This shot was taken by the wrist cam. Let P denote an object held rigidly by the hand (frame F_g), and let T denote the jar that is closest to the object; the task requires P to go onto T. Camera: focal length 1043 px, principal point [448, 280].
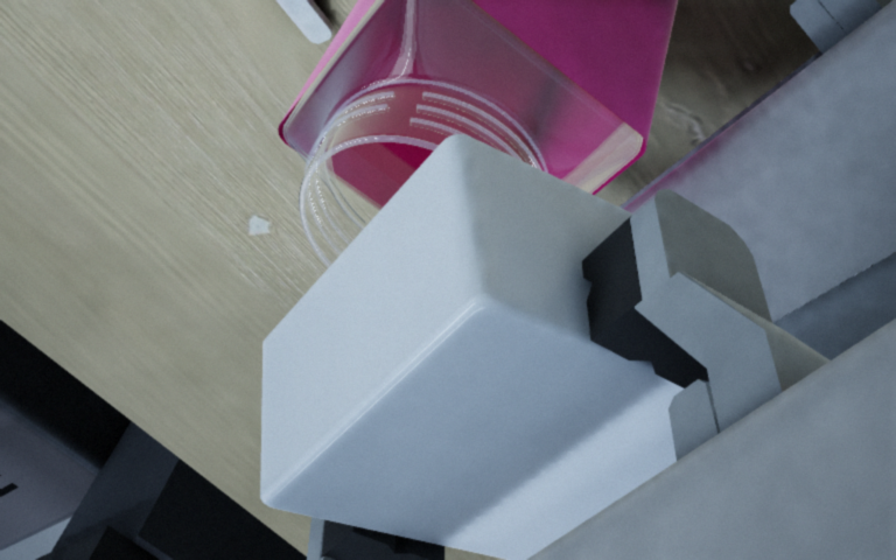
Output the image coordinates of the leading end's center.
[490, 302]

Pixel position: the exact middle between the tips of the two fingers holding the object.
[503, 367]

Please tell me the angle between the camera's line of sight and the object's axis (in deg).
52

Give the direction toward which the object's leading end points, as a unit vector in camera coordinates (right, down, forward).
[-0.11, -0.76, 0.64]

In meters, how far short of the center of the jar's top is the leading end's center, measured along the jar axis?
0.0154 m

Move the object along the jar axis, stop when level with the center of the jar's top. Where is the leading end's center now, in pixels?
[510, 240]

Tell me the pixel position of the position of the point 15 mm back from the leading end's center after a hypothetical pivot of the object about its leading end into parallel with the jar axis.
[467, 370]

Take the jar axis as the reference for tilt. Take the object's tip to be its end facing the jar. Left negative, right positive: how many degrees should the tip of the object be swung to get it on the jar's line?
22°

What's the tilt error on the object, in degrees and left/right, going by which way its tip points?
22° left

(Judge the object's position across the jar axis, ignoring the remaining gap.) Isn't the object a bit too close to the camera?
Yes
